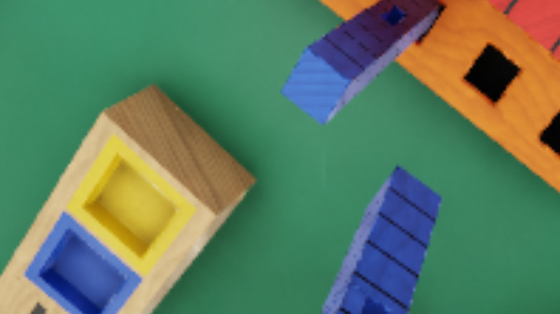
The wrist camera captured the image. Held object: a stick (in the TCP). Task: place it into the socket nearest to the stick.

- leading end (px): (404, 201)
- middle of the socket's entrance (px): (491, 74)
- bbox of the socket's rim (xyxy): [460, 40, 522, 106]
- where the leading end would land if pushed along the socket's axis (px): (486, 80)
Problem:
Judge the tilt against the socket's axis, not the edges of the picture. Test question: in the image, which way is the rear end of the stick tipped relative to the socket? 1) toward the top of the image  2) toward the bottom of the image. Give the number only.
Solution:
2
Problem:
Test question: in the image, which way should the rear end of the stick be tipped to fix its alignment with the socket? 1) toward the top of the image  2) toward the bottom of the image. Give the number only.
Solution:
1
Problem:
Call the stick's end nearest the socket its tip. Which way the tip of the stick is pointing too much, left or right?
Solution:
It points too much to the left.
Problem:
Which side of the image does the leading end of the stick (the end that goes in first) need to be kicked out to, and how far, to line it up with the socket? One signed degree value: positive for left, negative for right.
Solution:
-4°
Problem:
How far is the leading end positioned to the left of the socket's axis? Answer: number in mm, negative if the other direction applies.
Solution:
1.7
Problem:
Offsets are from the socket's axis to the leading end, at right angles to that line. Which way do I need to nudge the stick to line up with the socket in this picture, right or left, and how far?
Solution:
Right, 1.7 mm
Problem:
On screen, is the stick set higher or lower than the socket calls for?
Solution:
lower
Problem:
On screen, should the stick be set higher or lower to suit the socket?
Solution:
higher
